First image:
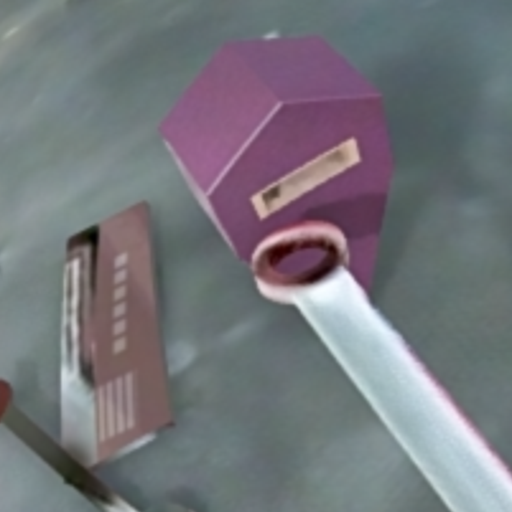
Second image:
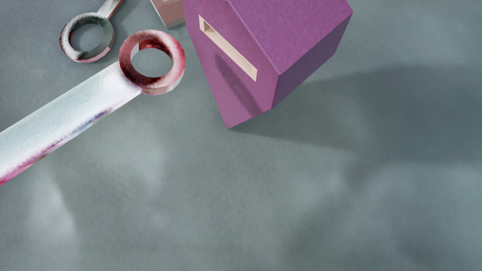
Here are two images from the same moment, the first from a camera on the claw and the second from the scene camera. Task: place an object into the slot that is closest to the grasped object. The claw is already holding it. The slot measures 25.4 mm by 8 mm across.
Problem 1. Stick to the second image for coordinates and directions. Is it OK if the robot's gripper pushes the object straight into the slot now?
No. Tilt the object's tail end 4° down in the image and 8° away from the camera, pivoting on its leading end. Turn it 7° counterclockwise, as seen from its tail end. Shift the object 11.8 mm down in the image and 7.9 mm towards the camera. Then guide it straight in.
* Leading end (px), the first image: (281, 237)
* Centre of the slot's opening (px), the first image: (306, 177)
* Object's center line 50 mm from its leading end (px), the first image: (372, 351)
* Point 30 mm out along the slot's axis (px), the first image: (362, 244)
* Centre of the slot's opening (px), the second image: (227, 48)
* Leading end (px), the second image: (177, 46)
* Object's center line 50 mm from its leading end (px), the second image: (59, 122)
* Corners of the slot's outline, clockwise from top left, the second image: (203, 20), (252, 66), (250, 76), (204, 32)
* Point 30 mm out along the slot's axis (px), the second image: (164, 99)
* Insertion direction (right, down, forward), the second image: [0.72, -0.64, 0.25]
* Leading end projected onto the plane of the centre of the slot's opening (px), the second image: (201, 27)
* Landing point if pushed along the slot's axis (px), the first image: (262, 211)

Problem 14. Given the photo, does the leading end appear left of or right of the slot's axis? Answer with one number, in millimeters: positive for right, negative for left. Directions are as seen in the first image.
-14.2
